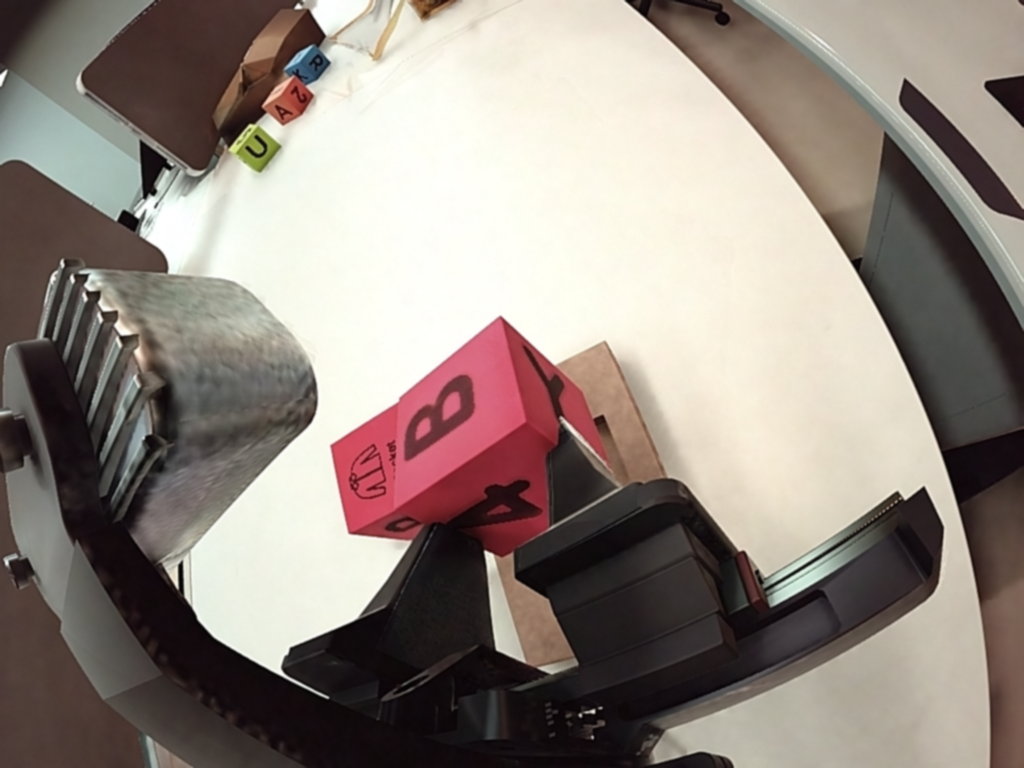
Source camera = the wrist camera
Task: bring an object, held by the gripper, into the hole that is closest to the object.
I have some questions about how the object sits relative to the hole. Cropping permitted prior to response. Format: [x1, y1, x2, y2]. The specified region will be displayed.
[450, 340, 750, 640]
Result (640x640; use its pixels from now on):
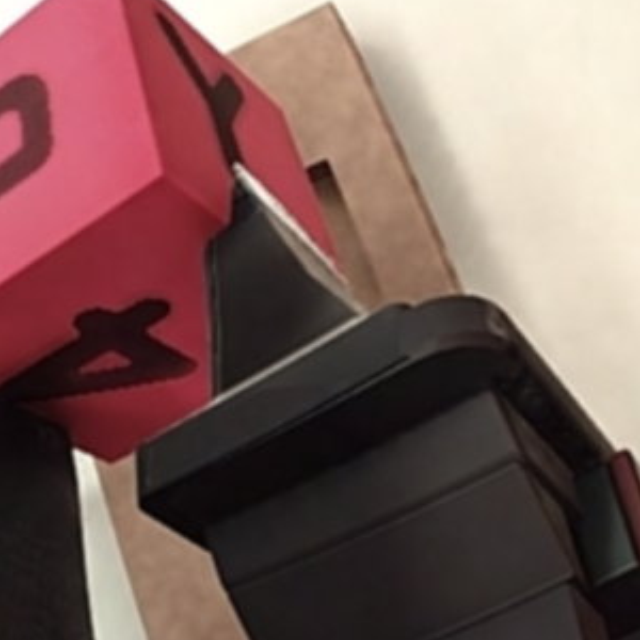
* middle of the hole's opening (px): [252, 329]
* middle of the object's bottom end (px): [201, 283]
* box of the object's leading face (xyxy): [80, 108, 364, 466]
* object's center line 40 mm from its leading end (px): [44, 175]
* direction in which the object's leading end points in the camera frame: [0.64, 0.52, 0.57]
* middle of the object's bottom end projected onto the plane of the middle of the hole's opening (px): [261, 309]
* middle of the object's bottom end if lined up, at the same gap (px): [190, 306]
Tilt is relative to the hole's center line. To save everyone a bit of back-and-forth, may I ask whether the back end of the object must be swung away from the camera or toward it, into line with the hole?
Toward
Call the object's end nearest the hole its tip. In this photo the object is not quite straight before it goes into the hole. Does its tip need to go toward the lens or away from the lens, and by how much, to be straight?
Away from the lens, 22.3°
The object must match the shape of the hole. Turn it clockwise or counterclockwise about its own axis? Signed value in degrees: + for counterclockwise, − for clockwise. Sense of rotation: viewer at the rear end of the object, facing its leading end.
-4.0
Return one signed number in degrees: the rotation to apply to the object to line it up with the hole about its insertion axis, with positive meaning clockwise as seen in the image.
4.0
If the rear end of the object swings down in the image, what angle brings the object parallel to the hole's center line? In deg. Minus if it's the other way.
7.9
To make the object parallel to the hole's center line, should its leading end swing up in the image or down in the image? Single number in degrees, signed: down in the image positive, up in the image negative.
-7.9
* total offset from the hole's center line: 4.6 mm
